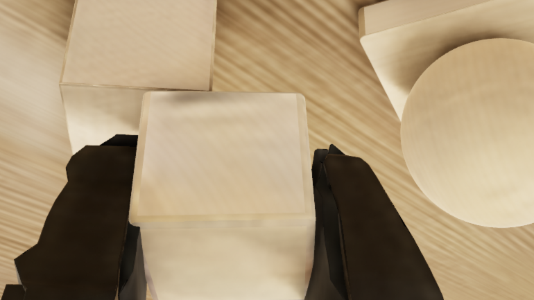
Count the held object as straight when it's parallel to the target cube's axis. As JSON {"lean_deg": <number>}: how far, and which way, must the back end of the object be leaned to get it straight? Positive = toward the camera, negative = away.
{"lean_deg": -7}

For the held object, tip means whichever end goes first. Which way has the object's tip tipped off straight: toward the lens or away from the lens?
Away from the lens, by 7°.

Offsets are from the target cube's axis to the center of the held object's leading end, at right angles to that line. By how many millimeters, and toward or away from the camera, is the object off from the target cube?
7.4 mm toward the camera.

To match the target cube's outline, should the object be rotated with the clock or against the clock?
with

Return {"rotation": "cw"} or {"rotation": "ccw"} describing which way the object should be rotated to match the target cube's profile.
{"rotation": "cw"}

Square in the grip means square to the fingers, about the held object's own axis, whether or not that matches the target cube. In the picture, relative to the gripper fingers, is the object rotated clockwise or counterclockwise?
It's rotated counterclockwise.

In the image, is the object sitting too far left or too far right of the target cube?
Right
